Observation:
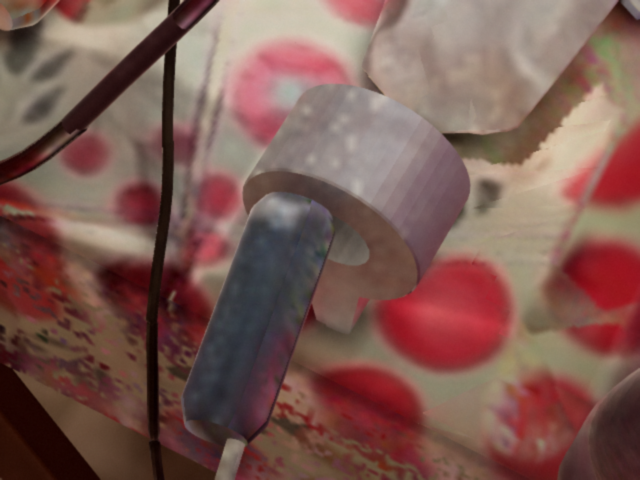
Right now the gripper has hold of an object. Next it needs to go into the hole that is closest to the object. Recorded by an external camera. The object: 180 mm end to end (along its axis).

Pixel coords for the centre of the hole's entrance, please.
[329, 236]
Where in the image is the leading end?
[299, 206]
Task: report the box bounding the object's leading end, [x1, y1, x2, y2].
[264, 188, 334, 223]
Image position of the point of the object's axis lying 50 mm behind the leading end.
[238, 385]
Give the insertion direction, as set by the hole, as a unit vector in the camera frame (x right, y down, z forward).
[0.47, -0.76, 0.46]
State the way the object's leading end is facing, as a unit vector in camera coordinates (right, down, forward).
[0.29, -0.88, 0.38]
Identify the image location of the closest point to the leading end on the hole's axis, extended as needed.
[320, 251]
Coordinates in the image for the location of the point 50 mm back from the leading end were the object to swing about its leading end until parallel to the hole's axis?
[202, 361]
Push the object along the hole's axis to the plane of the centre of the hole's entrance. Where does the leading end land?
[308, 191]
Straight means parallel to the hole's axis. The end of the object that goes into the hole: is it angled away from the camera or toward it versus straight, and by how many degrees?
Toward the camera, 4°
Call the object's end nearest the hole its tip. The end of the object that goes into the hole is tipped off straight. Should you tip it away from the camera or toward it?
away
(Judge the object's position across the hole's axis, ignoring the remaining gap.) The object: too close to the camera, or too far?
Too close
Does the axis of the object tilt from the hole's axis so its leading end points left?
yes
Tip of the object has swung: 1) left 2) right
1
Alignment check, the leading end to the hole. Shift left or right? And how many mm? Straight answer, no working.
right, 10.6 mm
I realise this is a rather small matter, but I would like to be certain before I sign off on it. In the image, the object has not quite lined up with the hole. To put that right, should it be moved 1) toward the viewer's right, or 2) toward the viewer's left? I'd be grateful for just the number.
1
